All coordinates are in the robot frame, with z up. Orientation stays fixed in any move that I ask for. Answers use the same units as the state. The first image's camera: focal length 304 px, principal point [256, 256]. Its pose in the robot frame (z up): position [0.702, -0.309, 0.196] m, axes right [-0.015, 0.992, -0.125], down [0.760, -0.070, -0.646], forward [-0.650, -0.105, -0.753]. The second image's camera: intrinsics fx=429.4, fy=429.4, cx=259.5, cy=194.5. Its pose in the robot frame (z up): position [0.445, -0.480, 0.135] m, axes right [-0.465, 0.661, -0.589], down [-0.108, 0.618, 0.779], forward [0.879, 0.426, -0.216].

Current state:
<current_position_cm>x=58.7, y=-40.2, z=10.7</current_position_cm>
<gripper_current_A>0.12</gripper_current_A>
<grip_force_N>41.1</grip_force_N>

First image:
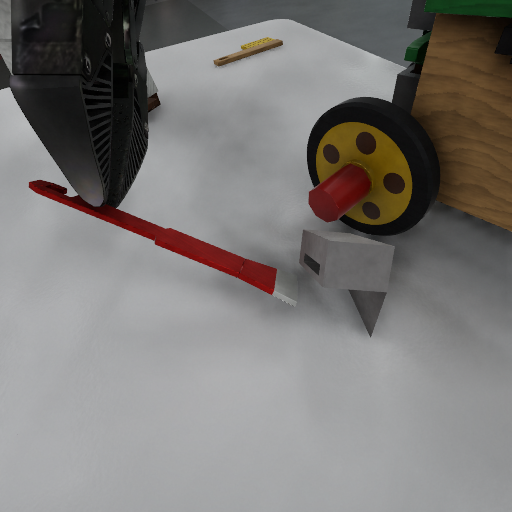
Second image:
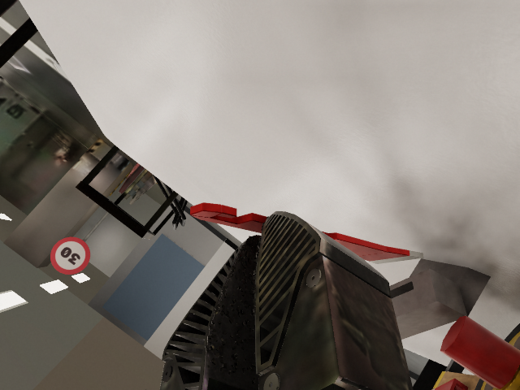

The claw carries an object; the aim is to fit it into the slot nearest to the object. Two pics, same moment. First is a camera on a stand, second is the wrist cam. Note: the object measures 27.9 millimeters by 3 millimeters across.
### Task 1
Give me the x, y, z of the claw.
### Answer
x=58.7, y=-40.2, z=10.7
